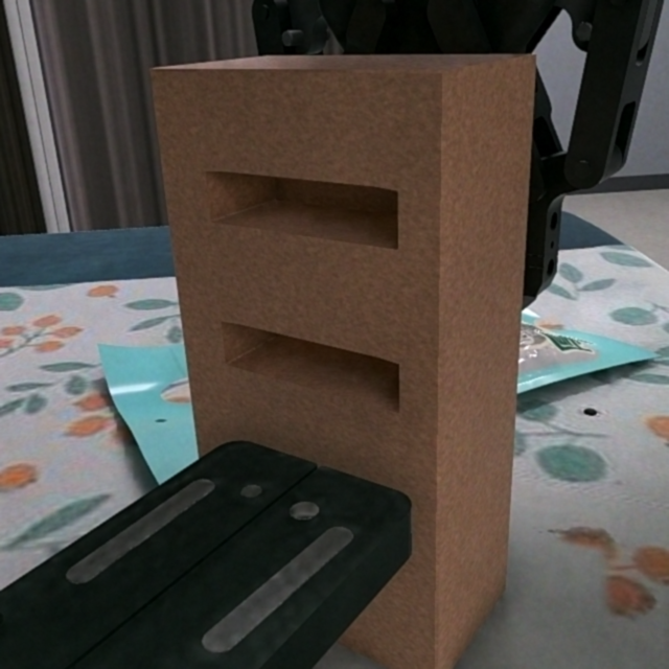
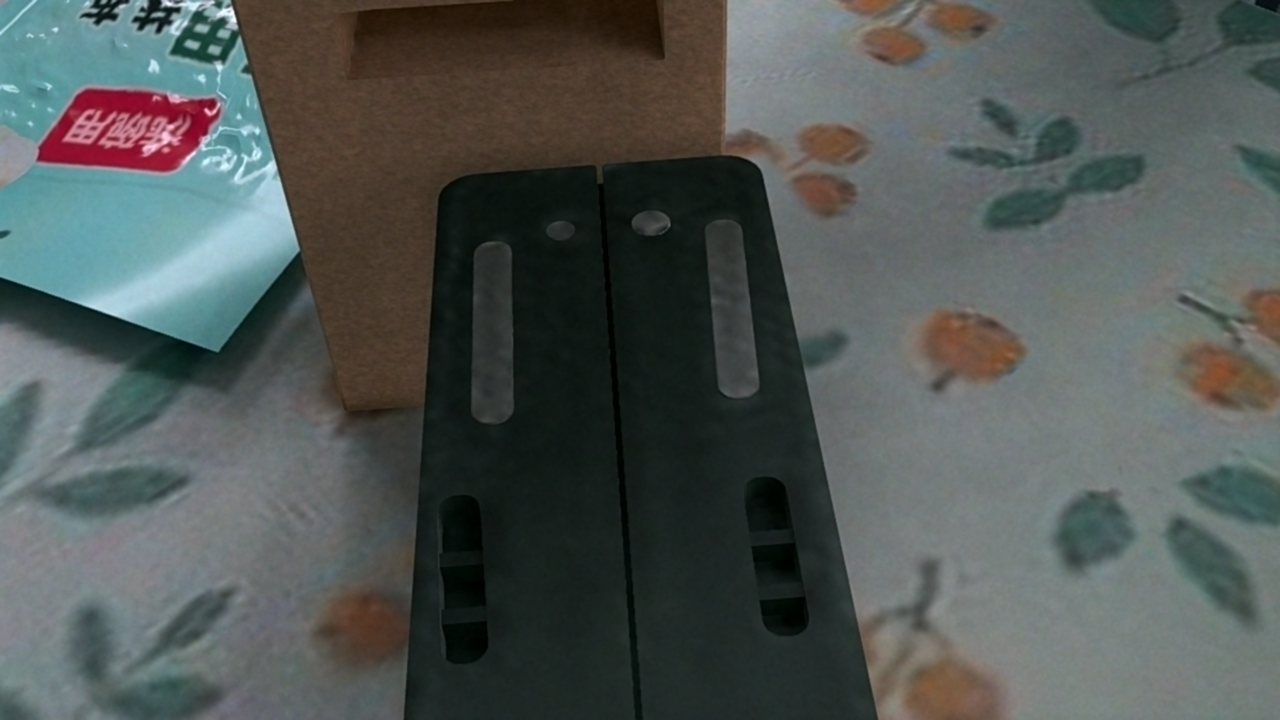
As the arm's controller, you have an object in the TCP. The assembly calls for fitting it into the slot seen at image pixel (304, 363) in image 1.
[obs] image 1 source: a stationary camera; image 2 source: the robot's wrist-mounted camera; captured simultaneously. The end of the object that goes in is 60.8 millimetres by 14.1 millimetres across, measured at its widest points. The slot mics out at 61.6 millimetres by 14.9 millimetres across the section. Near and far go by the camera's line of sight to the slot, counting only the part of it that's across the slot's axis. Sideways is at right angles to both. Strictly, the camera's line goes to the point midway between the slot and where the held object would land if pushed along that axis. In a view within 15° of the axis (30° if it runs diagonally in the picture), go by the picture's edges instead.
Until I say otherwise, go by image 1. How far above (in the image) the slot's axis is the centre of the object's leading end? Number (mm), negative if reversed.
-30
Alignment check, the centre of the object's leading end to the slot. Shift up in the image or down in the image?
Up
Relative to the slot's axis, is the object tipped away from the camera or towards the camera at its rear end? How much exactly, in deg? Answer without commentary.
0°
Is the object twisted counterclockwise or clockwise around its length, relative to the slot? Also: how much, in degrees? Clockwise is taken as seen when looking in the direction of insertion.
Counterclockwise, 1°
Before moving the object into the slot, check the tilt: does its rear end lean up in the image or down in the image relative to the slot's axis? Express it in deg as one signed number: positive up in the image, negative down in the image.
0
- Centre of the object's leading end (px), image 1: [321, 486]
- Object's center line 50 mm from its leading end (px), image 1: [189, 598]
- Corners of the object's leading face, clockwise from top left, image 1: [240, 438], [412, 494], [412, 540], [245, 479]
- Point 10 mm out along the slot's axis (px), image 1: [282, 377]
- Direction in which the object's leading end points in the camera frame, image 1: [0.57, -0.34, 0.75]
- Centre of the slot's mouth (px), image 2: [502, 36]
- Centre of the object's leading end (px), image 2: [601, 192]
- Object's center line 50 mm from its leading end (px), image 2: [614, 377]
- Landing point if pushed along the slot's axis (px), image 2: [597, 140]
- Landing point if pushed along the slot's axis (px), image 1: [356, 456]
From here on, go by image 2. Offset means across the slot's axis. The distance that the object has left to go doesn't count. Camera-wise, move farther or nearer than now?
Nearer
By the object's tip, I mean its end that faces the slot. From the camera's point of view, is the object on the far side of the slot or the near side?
The far side
